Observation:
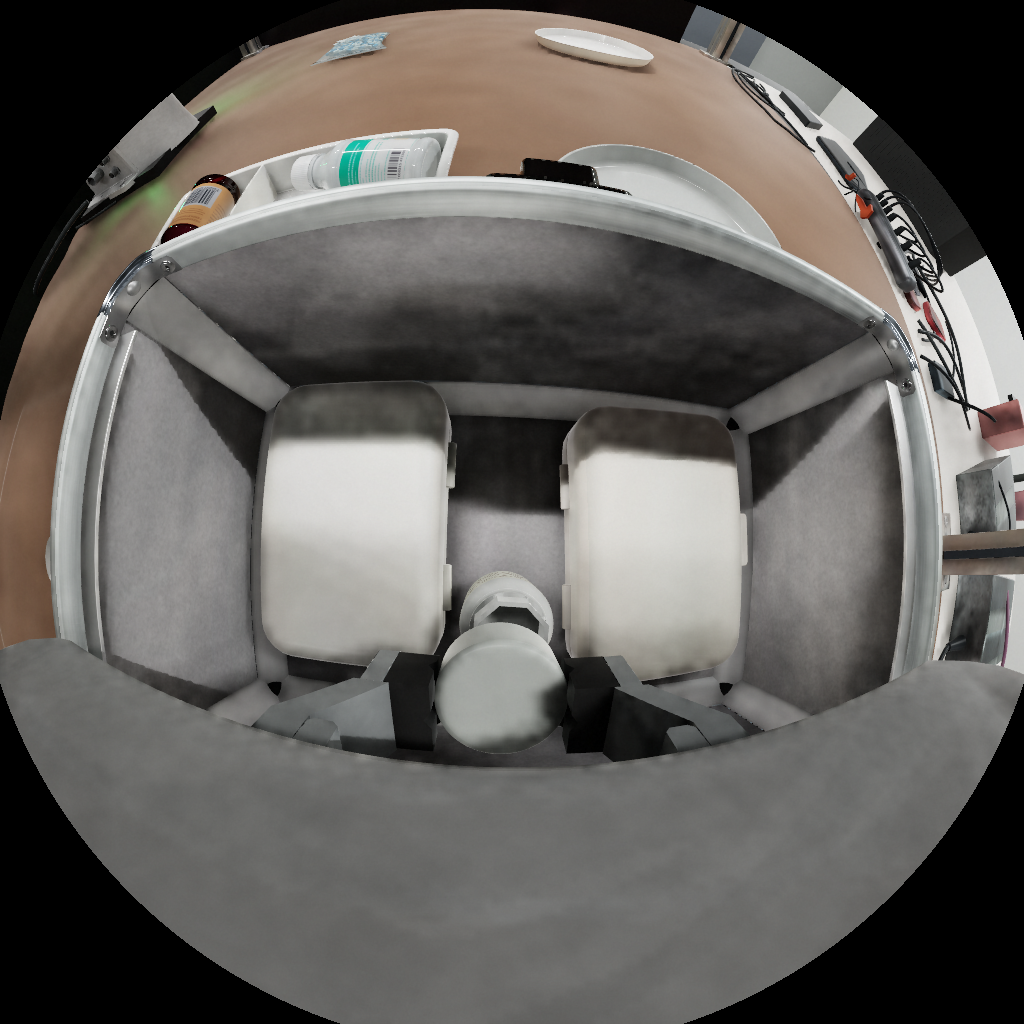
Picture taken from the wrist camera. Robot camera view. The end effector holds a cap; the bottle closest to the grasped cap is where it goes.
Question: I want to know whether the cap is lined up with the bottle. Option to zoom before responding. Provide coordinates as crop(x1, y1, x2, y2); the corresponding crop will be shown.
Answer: crop(370, 560, 610, 800)
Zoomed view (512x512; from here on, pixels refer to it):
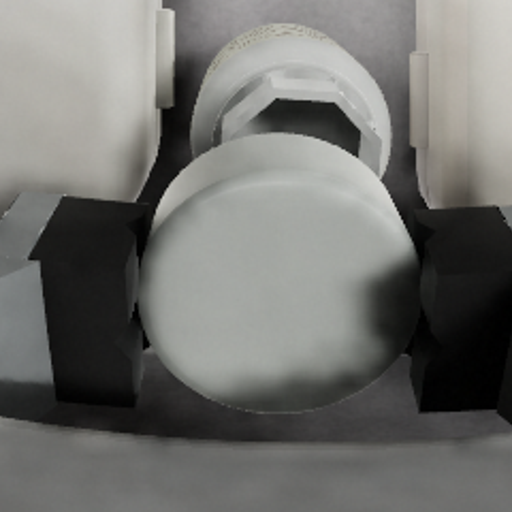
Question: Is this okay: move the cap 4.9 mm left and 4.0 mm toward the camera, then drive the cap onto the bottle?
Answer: Not yet. That move goes the wrong way. Tilt the cap's back end 4° toward the camera, pivoting on its leading end. Shift the cap 4.9 mm right and 4.0 mm toward the camera. Then guide it straight on.
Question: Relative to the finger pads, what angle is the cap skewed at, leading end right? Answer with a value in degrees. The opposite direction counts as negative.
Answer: -2
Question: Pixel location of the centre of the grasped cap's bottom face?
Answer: (276, 249)
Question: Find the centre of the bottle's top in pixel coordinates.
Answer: (300, 168)
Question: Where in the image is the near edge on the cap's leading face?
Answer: (253, 133)
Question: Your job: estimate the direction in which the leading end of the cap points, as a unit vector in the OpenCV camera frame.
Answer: [-0.07, 0.00, 1.00]
